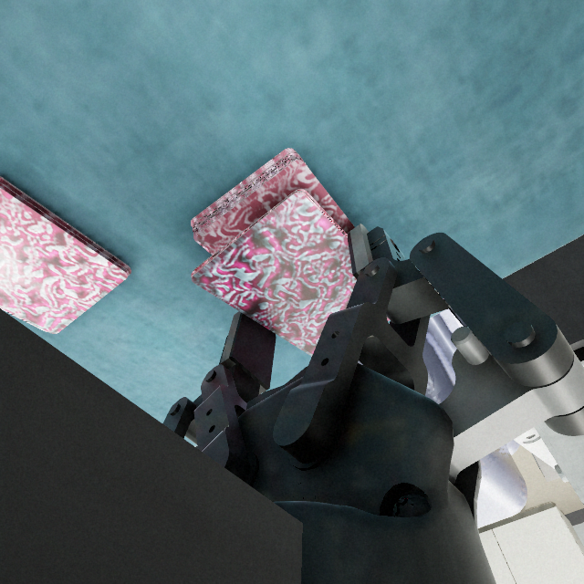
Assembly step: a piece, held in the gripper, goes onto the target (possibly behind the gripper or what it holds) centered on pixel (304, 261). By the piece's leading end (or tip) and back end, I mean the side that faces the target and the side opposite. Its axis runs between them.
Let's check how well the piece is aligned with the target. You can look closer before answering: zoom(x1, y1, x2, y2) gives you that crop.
zoom(140, 100, 470, 430)
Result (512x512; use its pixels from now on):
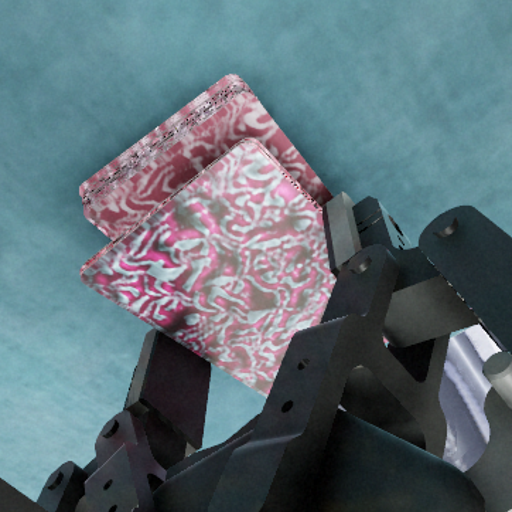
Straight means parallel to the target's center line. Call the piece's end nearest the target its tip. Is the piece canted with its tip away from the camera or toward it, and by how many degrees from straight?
Tip toward the camera, 3.0°
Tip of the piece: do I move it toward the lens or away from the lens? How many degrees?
Away from the lens, 3.0°
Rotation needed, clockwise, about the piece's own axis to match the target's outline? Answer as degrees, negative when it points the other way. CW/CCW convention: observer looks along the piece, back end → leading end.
2.9
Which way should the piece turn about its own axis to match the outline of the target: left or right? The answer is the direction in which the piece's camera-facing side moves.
right
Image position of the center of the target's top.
(255, 251)
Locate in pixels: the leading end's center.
(265, 294)
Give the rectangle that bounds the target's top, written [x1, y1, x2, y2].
[80, 85, 401, 366]
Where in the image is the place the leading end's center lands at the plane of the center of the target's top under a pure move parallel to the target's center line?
(254, 249)
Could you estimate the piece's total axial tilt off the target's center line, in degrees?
3.0°
